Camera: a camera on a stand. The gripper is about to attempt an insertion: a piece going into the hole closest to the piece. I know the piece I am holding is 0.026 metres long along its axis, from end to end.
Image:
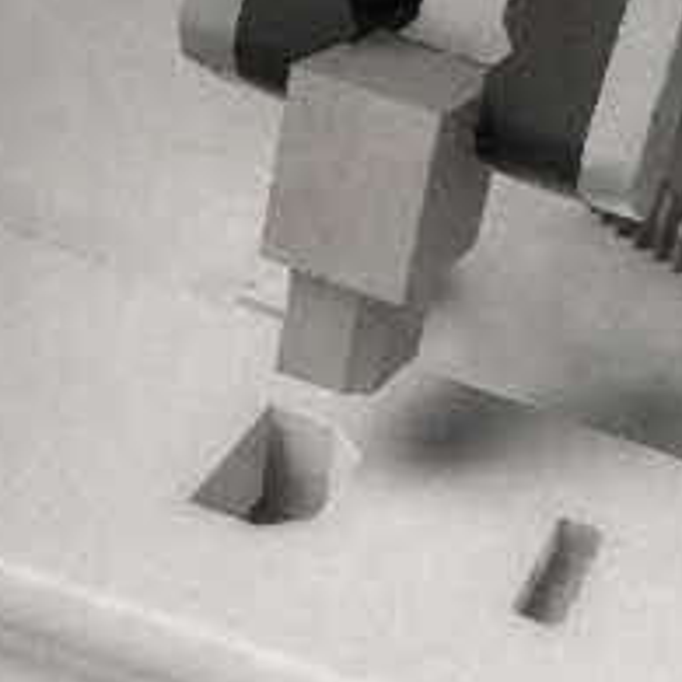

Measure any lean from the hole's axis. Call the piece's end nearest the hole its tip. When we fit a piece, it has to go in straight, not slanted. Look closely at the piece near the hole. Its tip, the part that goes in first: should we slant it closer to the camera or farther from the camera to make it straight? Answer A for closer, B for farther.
B
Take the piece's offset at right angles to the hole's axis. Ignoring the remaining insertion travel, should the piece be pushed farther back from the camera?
No.
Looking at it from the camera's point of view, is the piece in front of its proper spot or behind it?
behind
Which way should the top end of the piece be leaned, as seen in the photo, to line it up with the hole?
Left
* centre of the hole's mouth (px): [283, 467]
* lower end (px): [352, 358]
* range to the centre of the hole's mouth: 17.9 cm
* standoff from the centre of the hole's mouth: 10.9 mm
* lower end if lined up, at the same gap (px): [296, 364]
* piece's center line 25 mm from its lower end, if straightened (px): [393, 92]
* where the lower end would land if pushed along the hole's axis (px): [336, 460]
